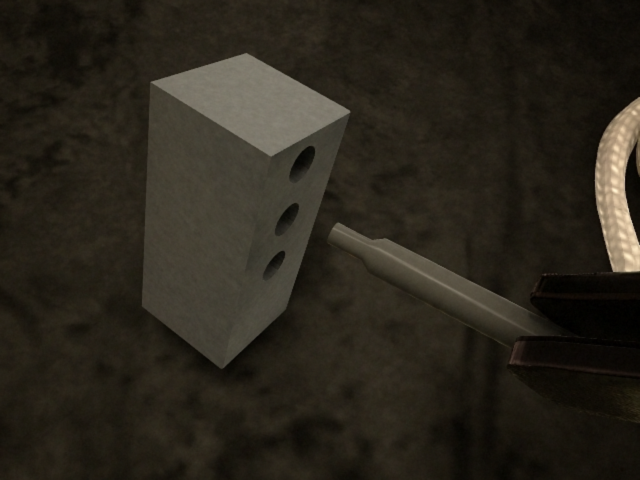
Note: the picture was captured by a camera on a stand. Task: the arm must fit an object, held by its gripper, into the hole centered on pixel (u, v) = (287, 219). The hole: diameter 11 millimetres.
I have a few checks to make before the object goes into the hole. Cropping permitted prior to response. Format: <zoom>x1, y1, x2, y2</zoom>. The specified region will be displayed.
<zoom>240, 90, 490, 340</zoom>
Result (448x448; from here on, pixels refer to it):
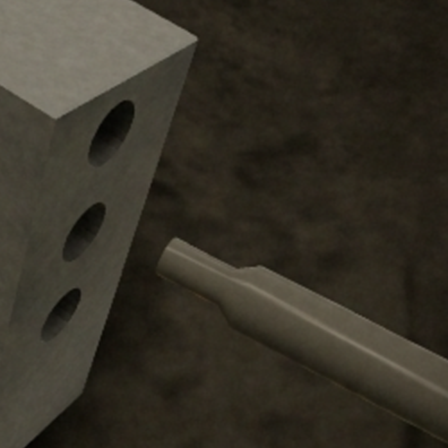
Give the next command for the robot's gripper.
Tilt the object's rear end 5.2° toward the bottom of the picture and 2.8° to the near side, pivoting on its leading end. Move the object 3.8 mm toward the bottom of the picture and 7.1 mm to the far side. Then push it straight in.
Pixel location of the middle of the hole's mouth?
(84, 232)
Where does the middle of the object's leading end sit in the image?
(166, 255)
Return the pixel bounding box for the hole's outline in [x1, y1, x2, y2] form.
[62, 202, 105, 262]
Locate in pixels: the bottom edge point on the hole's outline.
(65, 261)
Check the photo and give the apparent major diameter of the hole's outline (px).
70 px
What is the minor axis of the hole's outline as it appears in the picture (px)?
24 px
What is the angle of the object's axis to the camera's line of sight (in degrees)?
77.8°
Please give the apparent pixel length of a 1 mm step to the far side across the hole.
2.2
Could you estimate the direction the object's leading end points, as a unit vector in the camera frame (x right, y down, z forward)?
[-0.86, -0.45, 0.23]
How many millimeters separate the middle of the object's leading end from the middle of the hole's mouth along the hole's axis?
15.3 mm
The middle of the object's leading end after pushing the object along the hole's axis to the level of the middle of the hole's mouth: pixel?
(83, 203)
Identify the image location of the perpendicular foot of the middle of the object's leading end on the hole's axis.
(162, 283)
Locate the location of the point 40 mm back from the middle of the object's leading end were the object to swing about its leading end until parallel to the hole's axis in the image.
(408, 411)
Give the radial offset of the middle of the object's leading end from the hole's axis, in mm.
8.0 mm
